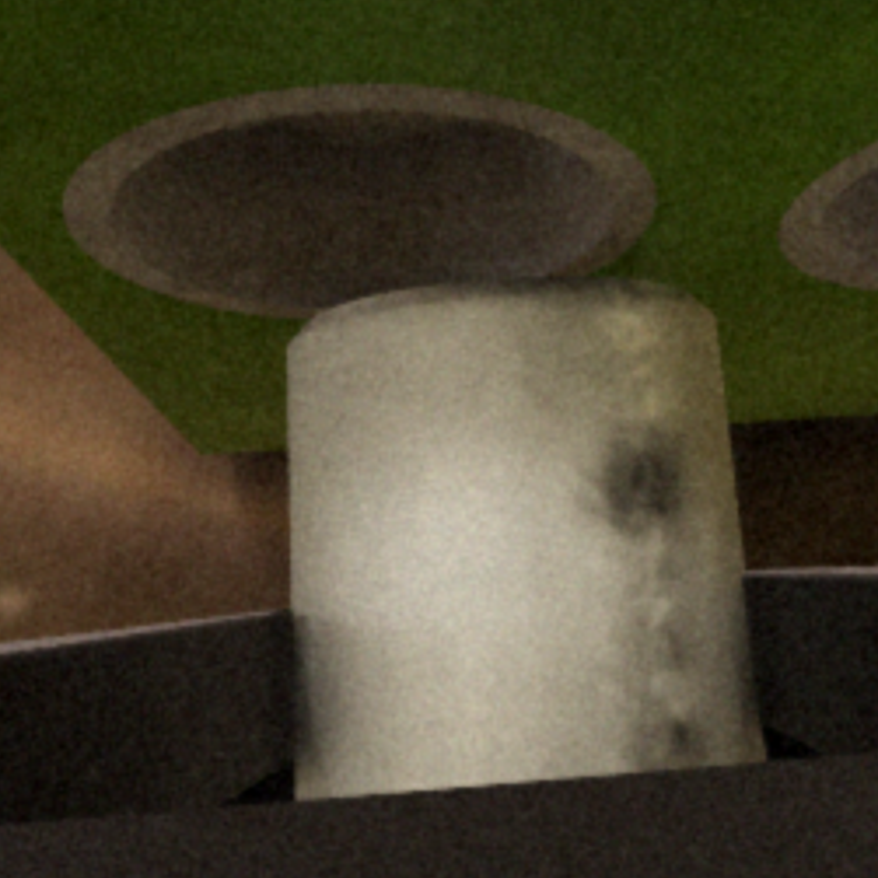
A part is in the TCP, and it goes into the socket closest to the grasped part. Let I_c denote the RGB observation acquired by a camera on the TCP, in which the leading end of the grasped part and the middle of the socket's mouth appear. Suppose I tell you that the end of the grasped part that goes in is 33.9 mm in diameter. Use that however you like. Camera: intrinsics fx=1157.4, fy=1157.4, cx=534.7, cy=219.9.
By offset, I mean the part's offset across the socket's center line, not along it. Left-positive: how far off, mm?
-10 mm
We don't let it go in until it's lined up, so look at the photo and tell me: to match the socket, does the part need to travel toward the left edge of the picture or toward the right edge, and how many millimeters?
Toward the left edge, 10 mm
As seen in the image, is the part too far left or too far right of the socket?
Too far right
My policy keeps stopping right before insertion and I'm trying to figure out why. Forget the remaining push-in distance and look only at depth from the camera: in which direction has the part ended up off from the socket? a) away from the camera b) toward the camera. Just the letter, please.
a
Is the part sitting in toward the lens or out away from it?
out
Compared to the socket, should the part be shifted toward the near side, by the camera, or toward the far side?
Toward the near side, 13 mm.
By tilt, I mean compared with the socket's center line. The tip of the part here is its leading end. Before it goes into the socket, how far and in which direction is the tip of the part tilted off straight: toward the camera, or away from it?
8° toward the camera
